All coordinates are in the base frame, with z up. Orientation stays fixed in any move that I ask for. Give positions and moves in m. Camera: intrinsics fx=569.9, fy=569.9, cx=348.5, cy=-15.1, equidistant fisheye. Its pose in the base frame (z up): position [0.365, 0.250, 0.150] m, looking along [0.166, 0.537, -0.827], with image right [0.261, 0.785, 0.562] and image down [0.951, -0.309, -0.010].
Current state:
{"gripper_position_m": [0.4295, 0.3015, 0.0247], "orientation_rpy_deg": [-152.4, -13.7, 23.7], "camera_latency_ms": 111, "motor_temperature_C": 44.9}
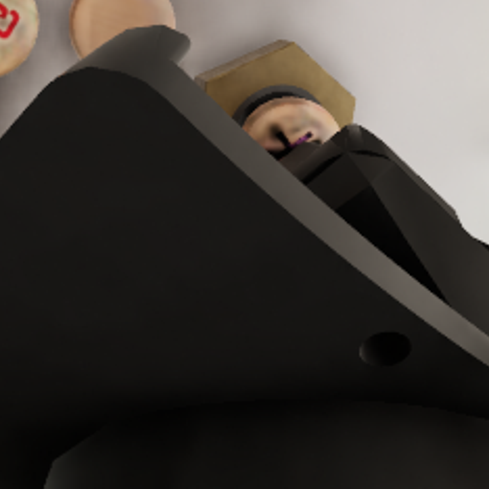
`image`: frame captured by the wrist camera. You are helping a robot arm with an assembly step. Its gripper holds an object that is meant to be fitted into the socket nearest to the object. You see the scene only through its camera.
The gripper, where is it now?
[0.4295, 0.3015, 0.0247]

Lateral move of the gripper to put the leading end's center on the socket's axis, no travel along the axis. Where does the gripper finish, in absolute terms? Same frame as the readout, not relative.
[0.4296, 0.3012, 0.0247]

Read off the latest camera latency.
111 ms
